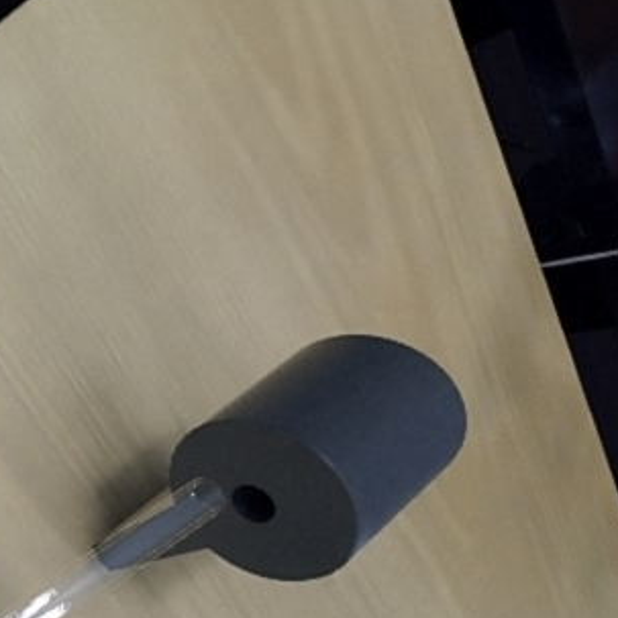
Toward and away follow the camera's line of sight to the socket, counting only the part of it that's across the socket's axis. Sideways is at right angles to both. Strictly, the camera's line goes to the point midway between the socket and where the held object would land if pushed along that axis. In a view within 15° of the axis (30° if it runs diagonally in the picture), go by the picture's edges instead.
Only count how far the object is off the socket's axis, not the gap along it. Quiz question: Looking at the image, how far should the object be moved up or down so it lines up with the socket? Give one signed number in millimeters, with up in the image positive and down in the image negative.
-8.2 mm

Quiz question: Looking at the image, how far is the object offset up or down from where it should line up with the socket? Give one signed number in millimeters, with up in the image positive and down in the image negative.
+8.2 mm

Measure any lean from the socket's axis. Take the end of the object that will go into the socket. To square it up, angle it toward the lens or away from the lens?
Away from the lens

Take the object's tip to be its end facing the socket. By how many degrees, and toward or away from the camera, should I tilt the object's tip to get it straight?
6 degrees, away from the camera.
